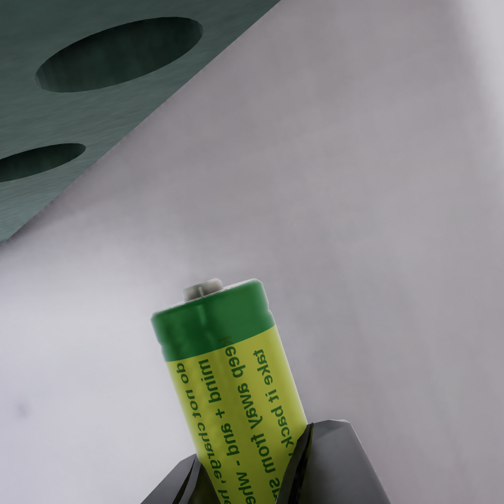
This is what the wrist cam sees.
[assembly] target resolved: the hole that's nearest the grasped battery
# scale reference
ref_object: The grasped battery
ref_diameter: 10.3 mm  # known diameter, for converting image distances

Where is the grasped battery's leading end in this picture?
[200, 283]

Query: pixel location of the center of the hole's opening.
[119, 57]

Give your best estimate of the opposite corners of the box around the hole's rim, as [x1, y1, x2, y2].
[35, 17, 202, 92]

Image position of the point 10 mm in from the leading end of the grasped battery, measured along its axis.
[236, 391]

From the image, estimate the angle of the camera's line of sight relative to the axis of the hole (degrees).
73

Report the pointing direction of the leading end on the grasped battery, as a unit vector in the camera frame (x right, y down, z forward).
[-0.32, -0.94, -0.13]

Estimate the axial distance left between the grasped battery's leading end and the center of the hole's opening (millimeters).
17.8

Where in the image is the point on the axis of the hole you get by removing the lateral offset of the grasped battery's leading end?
[194, 286]

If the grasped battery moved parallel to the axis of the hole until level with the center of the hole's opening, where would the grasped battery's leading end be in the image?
[134, 79]

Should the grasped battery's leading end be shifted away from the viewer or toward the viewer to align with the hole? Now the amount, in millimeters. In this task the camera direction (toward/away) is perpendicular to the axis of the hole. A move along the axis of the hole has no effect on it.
6.7 mm toward

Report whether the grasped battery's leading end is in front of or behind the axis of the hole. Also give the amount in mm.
6.7 mm behind

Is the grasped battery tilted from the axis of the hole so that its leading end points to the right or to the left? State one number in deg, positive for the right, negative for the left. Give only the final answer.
-1
